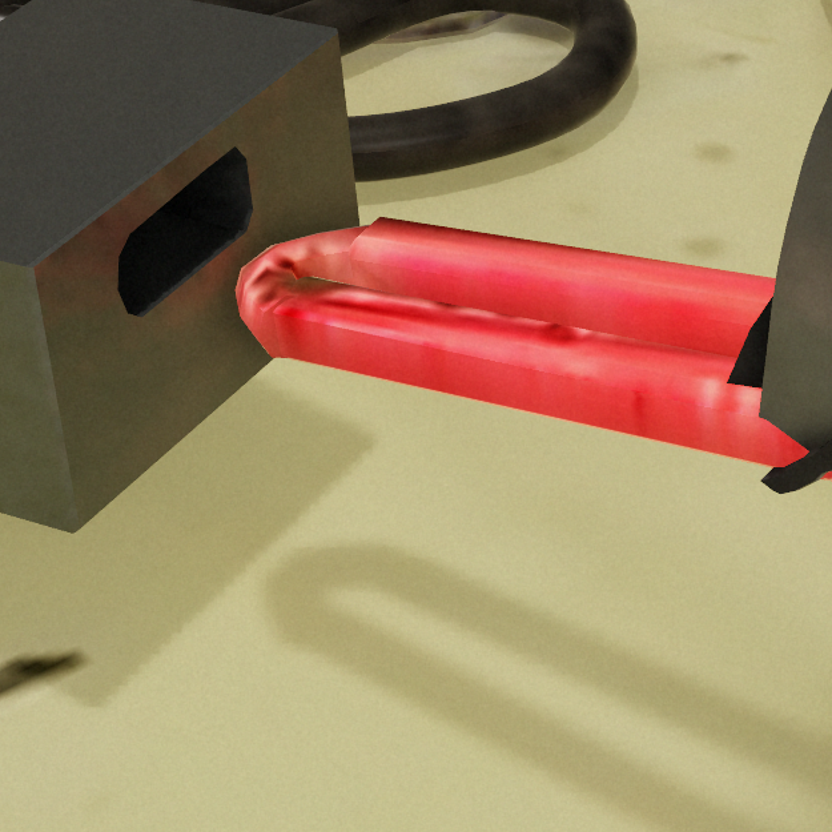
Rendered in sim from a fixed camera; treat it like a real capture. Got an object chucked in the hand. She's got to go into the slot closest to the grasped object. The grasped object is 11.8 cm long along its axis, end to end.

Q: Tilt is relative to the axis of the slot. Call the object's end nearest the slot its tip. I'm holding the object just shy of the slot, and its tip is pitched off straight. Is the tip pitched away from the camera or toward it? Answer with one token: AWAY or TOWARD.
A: AWAY
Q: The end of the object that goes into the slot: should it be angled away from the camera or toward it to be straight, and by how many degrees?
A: Toward the camera, 2.0°
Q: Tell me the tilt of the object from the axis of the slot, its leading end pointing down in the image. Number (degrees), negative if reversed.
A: 2.1
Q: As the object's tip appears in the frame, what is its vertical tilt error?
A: Tip tilted down
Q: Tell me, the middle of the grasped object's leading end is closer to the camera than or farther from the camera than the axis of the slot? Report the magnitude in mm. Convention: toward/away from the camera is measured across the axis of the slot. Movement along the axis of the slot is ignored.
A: farther, 9.5 mm
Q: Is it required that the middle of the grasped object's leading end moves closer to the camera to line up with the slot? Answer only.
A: yes
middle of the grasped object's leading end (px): (251, 277)
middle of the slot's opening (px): (185, 234)
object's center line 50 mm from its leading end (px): (657, 355)
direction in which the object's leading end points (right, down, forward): [-0.86, -0.18, 0.49]
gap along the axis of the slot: 3.2 mm
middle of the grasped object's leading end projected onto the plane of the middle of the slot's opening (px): (226, 272)
